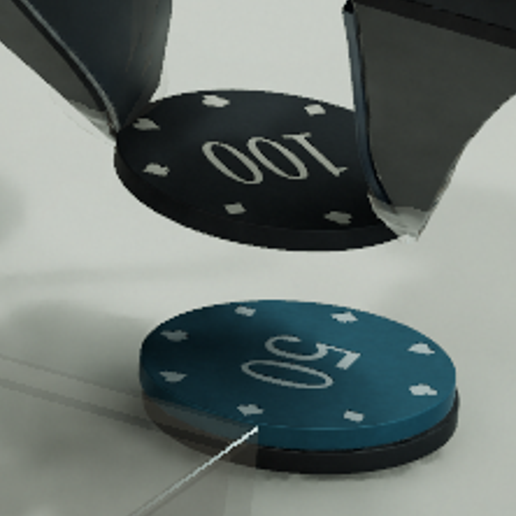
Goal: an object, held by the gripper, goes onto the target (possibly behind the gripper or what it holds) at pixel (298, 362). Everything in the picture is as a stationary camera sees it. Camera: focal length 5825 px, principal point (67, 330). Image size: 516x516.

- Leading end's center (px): (272, 179)
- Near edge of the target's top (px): (293, 427)
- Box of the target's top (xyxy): [139, 299, 455, 428]
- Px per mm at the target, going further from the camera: 3.3
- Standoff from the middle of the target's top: 2.30 cm
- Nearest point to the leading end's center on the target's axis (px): (312, 186)
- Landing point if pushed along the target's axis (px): (258, 355)
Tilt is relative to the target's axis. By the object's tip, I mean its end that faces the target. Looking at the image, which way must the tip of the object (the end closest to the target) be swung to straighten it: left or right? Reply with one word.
right
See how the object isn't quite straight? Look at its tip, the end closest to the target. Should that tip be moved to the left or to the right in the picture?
Right
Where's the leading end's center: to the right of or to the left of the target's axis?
Left
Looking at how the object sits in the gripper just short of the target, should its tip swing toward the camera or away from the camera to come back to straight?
Its tip should swing 3° toward the camera.
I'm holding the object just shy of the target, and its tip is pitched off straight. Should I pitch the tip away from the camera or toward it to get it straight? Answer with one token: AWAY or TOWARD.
TOWARD
